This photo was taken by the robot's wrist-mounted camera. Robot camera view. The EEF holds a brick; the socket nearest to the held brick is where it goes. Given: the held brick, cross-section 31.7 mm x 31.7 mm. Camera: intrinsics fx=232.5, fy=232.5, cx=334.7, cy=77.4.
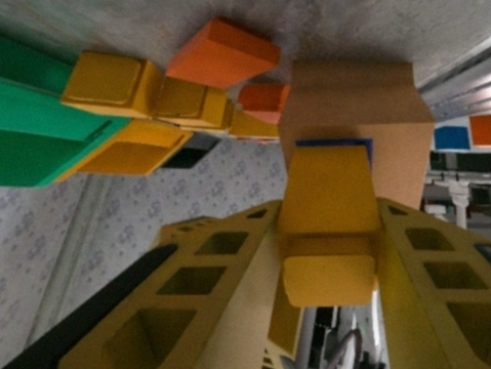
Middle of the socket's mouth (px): (335, 167)
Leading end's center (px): (330, 173)
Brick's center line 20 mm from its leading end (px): (330, 211)
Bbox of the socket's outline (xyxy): [298, 140, 370, 190]
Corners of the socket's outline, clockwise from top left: (298, 142), (370, 140), (368, 188), (305, 190)
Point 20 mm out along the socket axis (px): (335, 206)
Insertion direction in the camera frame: [0.01, -0.46, 0.89]
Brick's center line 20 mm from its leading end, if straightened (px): (329, 214)
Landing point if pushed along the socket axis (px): (330, 166)
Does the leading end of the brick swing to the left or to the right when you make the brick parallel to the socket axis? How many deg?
1° right
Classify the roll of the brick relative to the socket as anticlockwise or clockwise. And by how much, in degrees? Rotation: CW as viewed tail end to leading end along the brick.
2° clockwise
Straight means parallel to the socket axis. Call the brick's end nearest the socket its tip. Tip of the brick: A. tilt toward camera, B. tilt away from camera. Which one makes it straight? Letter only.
A
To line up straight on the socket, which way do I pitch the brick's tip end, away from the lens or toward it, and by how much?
Toward the lens, 5°
